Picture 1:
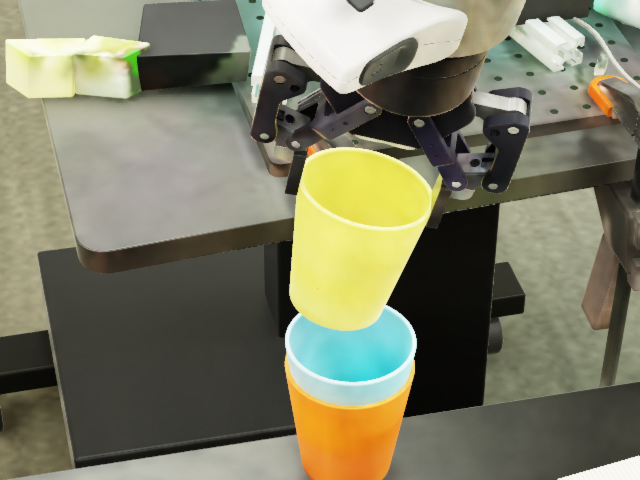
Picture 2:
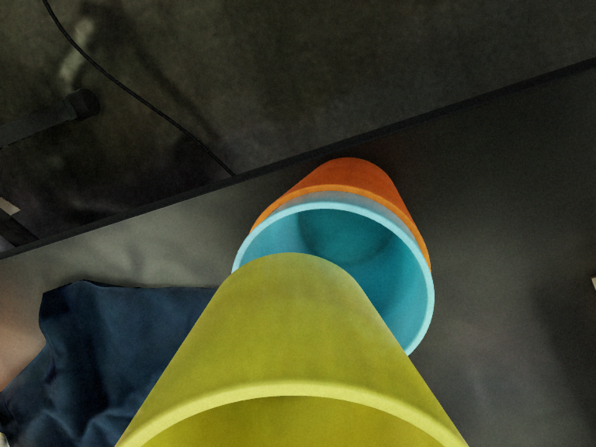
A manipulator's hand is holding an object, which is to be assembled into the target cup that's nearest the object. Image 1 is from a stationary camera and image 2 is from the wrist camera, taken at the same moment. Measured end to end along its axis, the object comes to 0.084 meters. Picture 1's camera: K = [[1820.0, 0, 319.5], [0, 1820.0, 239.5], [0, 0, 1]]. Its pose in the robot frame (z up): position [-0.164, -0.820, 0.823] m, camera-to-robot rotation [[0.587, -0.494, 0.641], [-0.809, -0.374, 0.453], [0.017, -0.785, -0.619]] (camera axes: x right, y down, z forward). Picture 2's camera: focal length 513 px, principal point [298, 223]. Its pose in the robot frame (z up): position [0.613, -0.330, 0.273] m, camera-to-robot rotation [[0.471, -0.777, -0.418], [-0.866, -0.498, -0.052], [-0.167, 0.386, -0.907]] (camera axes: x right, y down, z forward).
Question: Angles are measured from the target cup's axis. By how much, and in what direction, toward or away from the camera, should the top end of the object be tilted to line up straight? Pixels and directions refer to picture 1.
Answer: 3° toward the camera

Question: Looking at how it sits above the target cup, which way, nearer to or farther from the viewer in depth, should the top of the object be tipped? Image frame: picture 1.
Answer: Toward the viewer

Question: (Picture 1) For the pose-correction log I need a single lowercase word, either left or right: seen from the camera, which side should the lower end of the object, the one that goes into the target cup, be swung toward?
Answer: right

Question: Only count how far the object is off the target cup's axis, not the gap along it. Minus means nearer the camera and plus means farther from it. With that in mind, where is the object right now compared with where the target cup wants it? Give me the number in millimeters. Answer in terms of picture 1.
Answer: +4.3 mm

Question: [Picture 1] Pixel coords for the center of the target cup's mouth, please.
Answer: [350, 339]

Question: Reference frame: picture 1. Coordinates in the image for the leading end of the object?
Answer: [335, 301]

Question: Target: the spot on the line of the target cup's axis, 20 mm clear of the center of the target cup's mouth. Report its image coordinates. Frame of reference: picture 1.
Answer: [351, 314]

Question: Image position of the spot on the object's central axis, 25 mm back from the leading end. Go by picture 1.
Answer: [344, 268]

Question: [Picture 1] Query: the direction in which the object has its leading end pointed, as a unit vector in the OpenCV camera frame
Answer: [-0.21, 0.79, 0.57]

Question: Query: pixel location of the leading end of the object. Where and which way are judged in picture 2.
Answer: [290, 326]

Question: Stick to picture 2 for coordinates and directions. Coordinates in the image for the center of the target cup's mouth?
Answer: [328, 298]

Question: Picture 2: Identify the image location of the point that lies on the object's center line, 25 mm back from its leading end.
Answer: [290, 370]

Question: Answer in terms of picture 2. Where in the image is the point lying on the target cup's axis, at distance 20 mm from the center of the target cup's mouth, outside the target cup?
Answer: [322, 328]

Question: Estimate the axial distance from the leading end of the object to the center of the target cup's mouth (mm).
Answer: 25.4

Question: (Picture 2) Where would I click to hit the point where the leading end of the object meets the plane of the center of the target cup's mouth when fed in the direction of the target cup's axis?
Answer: [302, 288]

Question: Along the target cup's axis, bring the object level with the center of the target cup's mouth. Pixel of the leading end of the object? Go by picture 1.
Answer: [334, 334]

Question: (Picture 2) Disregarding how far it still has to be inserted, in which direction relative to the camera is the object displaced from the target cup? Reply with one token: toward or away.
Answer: toward

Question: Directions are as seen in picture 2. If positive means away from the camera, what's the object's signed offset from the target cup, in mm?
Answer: -1.0 mm
